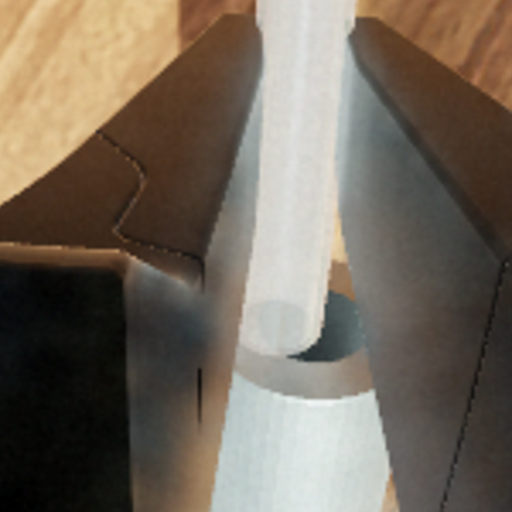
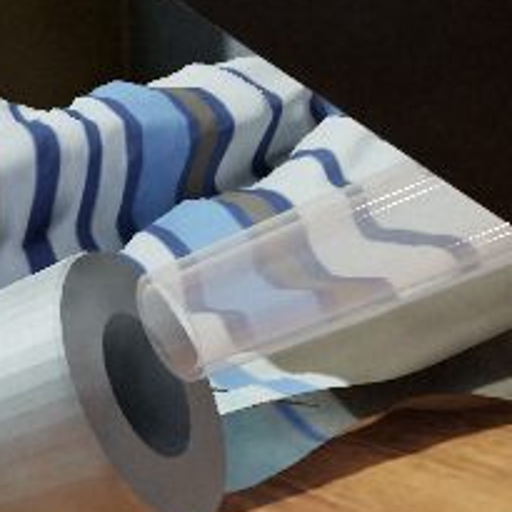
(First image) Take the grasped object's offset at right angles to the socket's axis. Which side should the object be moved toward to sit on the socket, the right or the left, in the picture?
right

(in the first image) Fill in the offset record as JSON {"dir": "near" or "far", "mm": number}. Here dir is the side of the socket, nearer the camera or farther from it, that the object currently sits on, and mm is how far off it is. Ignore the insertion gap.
{"dir": "near", "mm": 3.3}

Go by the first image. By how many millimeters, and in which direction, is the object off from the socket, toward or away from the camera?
3.3 mm toward the camera

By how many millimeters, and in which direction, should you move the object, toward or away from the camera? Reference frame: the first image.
3.3 mm away from the camera
